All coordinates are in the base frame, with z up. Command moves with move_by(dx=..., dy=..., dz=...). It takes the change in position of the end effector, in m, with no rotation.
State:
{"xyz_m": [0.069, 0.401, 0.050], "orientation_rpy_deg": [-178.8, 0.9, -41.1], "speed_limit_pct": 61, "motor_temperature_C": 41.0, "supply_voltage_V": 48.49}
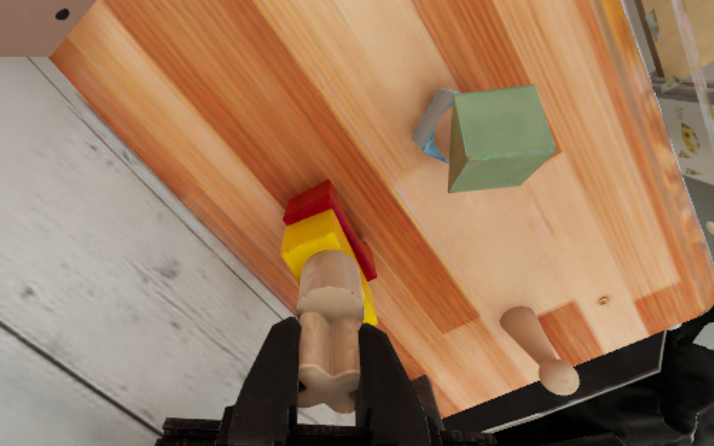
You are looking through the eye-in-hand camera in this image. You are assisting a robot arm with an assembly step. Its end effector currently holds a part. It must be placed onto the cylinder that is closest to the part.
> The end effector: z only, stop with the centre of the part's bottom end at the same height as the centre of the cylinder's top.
move_by(dx=0.000, dy=0.000, dz=-0.002)

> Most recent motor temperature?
41.0 C
